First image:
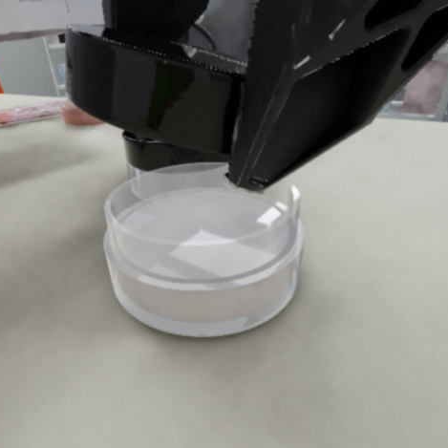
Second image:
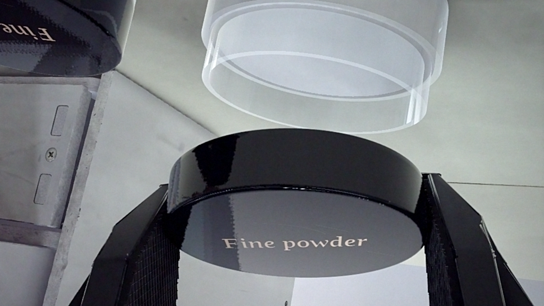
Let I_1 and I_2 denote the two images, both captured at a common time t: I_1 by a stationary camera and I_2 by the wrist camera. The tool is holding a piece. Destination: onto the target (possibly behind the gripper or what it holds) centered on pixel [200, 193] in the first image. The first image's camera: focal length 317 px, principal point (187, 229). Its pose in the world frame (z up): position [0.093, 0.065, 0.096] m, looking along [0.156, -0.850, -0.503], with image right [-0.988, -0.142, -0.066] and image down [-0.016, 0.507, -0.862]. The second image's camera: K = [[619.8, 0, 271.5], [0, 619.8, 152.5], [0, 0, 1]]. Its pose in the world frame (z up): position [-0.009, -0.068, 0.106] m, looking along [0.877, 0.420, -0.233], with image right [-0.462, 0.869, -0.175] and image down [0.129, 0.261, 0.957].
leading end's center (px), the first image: (191, 111)
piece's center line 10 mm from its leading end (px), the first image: (201, 61)
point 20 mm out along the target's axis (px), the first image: (196, 110)
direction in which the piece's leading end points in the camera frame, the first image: [-0.20, 0.83, 0.52]
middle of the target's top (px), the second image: (312, 98)
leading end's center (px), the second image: (295, 189)
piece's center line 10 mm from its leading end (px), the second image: (294, 234)
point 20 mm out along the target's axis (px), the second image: (296, 189)
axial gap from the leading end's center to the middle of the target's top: 19.8 mm
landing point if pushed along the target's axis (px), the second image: (310, 100)
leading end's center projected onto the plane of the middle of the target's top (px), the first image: (196, 193)

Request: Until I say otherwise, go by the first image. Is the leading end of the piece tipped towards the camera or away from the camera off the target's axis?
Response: away

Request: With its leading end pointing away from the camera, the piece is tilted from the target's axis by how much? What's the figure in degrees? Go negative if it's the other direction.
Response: 2

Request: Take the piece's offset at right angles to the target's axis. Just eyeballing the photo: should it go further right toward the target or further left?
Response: It should go further right.

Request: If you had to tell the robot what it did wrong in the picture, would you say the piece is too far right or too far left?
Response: I'd say it's too far left.

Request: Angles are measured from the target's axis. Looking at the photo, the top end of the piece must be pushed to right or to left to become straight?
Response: left

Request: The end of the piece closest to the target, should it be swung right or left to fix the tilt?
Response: It should be swung right.

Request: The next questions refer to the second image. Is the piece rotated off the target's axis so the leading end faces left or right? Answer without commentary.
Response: left

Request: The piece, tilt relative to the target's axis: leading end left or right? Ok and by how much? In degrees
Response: left, 7°

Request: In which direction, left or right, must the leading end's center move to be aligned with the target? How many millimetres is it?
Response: right, 0.2 mm
